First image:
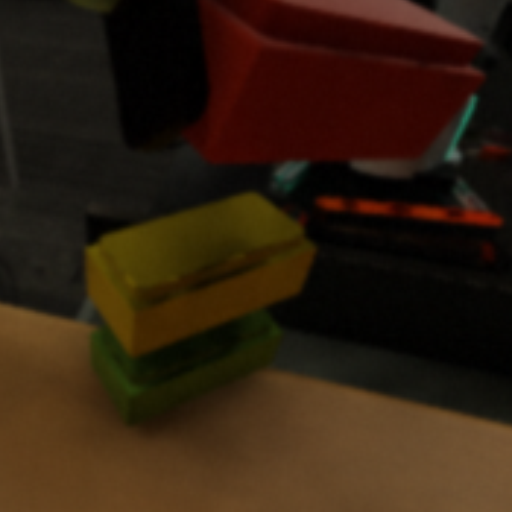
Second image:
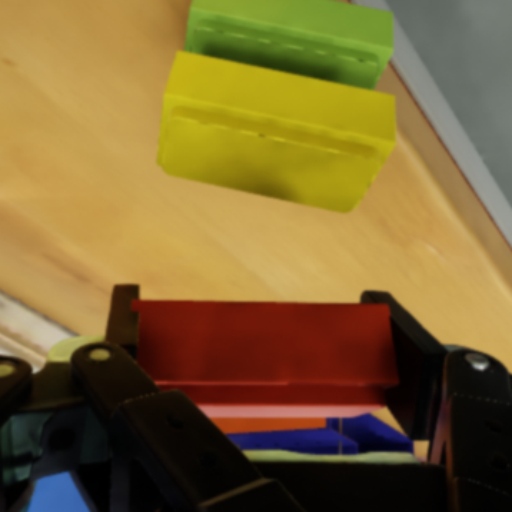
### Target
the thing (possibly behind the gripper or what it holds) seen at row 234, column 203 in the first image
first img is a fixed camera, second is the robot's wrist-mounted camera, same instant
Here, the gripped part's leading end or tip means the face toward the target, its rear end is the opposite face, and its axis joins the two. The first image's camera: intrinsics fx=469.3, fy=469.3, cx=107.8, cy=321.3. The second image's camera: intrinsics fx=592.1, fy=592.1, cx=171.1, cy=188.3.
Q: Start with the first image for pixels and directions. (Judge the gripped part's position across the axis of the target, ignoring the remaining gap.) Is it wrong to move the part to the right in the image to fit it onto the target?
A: Yes
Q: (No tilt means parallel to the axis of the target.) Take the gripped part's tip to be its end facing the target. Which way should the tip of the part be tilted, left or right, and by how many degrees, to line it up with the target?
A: Right, 15 degrees
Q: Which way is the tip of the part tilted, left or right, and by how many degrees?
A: Left, 15 degrees
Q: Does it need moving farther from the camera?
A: Yes.
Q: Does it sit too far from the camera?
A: No.
